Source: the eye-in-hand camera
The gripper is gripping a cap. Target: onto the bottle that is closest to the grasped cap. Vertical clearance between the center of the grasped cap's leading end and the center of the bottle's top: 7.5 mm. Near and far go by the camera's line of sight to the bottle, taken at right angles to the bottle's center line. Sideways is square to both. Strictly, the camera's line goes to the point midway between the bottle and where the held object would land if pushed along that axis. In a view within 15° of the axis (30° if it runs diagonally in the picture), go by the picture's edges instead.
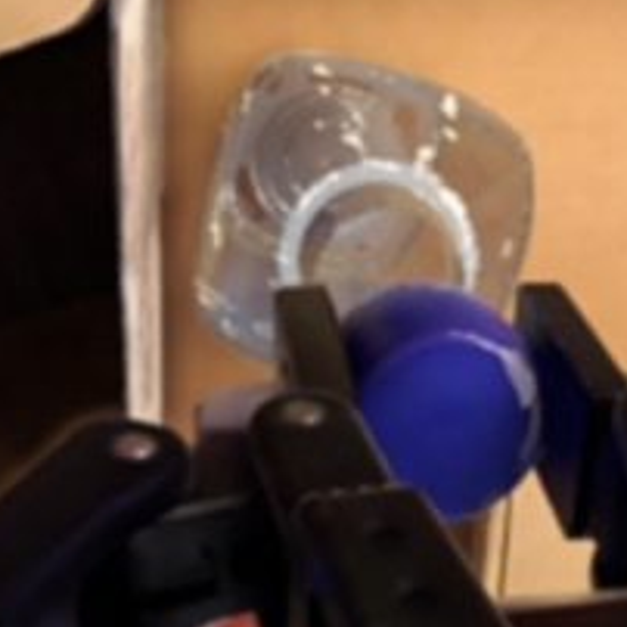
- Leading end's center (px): (416, 374)
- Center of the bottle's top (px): (390, 285)
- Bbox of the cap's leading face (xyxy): [317, 277, 512, 465]
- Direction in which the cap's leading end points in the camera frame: [-0.03, -0.30, 0.95]
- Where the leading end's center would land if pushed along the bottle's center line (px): (410, 360)

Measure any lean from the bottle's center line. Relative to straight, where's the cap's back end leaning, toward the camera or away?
It's leaning away from the camera.

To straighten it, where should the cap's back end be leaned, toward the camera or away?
It should be leaned toward the camera.

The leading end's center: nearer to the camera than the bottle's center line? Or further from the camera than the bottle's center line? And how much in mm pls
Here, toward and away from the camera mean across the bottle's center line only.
12.0 mm further

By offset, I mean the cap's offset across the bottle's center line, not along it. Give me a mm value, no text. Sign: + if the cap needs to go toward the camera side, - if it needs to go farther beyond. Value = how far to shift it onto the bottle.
12.0
